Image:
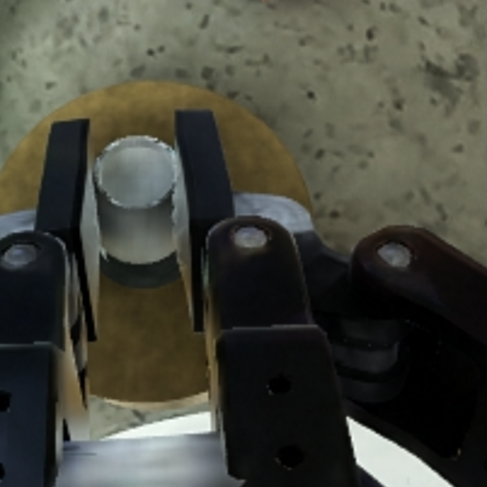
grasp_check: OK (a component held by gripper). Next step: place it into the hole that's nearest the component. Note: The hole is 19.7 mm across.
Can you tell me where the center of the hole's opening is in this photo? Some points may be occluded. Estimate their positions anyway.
(145, 231)

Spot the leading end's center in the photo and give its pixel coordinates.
(141, 222)

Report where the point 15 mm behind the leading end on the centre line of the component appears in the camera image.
(137, 183)

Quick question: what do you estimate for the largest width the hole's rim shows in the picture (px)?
97 px

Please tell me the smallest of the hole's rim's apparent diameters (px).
91 px

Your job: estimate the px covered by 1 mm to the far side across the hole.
4.7

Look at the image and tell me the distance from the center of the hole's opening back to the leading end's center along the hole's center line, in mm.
9 mm

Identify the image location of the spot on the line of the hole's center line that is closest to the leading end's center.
(141, 218)

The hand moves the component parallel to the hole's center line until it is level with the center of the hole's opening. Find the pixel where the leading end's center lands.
(145, 234)

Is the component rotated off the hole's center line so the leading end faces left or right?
left

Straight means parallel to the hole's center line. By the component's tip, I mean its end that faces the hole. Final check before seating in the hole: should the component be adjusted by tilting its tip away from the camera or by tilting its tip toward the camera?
It should be adjusted by tilting its tip 9° away from the camera.

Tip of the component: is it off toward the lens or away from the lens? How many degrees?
Toward the lens, 9°
